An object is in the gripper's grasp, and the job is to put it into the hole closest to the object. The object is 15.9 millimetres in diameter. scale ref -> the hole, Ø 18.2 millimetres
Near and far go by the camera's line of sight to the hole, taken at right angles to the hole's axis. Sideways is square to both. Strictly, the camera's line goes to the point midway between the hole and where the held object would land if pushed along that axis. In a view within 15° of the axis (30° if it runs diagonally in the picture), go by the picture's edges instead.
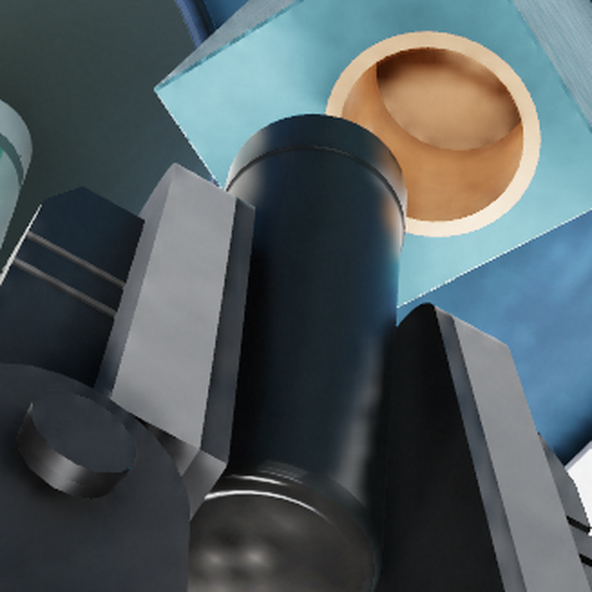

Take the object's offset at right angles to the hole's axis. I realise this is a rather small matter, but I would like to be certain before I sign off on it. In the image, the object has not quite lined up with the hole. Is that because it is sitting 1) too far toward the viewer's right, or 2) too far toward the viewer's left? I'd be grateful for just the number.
2

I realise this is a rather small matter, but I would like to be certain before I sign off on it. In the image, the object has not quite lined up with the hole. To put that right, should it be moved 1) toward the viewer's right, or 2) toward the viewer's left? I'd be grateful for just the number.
1

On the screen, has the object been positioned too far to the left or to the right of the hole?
It has been positioned too far to the left.

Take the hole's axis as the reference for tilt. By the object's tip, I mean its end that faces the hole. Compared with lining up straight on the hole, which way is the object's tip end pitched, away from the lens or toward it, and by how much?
Toward the lens, 5°

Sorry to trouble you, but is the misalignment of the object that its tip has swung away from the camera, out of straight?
No

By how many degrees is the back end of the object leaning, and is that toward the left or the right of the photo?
10°, toward the right.

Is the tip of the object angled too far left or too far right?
Too far left

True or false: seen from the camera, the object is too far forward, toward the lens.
False

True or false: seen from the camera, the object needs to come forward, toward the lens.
True
